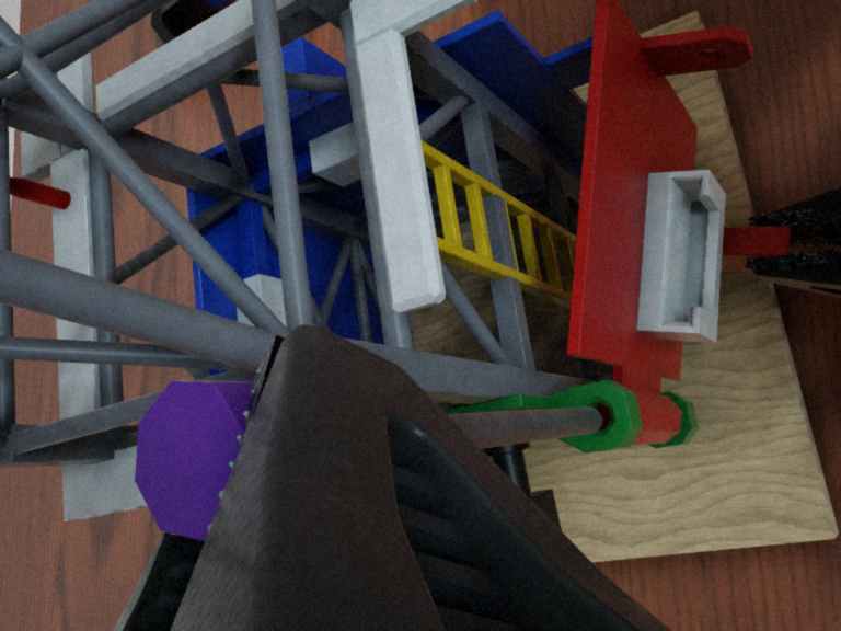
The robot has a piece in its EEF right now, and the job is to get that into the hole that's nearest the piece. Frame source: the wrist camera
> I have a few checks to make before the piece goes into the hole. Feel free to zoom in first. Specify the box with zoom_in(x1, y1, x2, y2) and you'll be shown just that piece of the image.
zoom_in(520, 350, 630, 460)
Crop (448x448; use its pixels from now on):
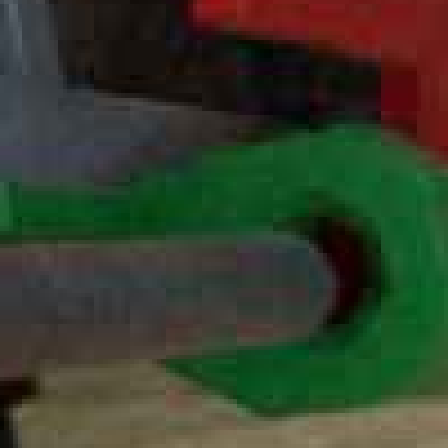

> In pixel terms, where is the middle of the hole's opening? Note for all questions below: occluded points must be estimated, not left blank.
x=306, y=271

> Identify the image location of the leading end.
x=318, y=282

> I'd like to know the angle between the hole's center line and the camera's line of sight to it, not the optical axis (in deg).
19°

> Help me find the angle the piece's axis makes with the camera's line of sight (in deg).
19°

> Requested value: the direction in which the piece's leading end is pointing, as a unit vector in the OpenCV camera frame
[0.52, 0.08, 0.85]

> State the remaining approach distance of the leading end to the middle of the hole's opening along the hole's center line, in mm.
3.0 mm

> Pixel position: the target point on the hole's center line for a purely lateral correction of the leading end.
x=288, y=270

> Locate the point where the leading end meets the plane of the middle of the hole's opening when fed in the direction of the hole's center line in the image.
x=335, y=282

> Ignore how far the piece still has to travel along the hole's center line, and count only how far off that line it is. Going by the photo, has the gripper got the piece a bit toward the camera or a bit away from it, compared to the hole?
A bit toward the camera, 1.8 mm.

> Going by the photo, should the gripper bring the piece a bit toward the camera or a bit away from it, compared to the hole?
A bit away from the camera, 1.8 mm.

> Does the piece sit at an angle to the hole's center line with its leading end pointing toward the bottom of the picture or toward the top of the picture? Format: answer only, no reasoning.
up
